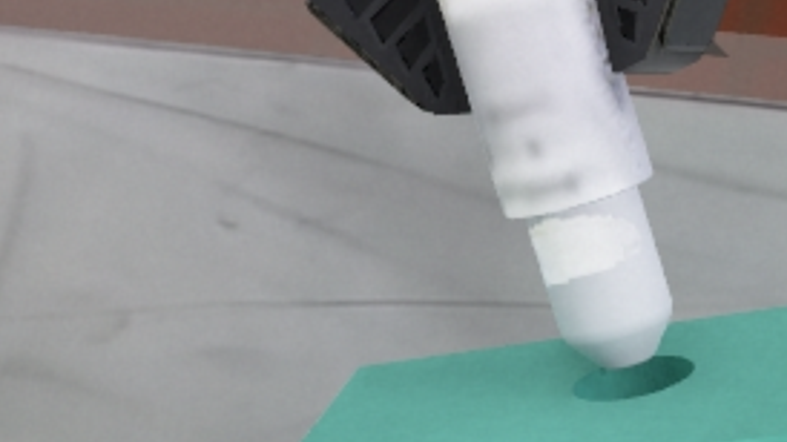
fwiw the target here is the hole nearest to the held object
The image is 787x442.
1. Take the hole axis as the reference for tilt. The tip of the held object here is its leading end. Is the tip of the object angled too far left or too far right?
Too far right
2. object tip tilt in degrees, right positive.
4
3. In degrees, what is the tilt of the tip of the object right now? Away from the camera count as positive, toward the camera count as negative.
-7°
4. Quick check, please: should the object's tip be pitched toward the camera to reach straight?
No
